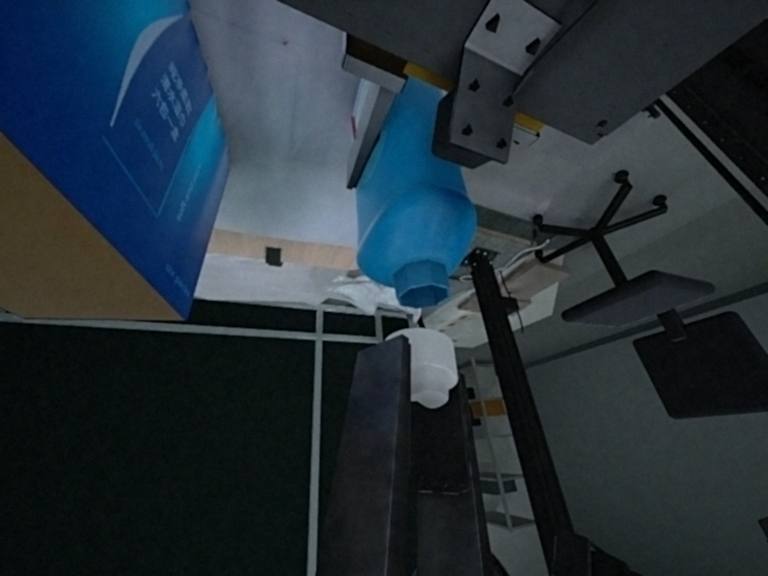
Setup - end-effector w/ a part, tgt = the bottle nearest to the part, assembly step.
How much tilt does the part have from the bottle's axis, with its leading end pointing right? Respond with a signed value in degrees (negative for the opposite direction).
6.1
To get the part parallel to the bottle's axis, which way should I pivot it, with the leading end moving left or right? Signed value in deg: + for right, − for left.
-6.1
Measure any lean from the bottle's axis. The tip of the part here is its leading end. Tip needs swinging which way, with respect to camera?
Toward the camera.
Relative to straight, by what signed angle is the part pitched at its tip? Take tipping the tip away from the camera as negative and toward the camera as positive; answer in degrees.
-13.3°
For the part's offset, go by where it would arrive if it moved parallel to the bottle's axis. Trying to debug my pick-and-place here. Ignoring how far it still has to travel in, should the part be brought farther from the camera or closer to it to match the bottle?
Closer
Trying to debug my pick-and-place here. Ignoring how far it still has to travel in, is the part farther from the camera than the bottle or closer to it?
Farther
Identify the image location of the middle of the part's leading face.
(418, 346)
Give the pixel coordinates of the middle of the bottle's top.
(423, 297)
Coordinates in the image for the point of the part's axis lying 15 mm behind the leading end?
(418, 378)
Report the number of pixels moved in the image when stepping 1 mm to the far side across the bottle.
0.9
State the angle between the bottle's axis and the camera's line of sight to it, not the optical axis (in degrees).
64.3
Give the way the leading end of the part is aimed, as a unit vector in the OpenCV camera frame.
[0.07, -0.76, 0.65]
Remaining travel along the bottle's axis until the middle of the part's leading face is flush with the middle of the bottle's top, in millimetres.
21 mm
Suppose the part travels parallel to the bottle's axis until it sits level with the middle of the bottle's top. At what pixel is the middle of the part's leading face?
(412, 305)
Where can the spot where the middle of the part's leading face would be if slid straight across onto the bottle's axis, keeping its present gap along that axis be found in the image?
(430, 340)
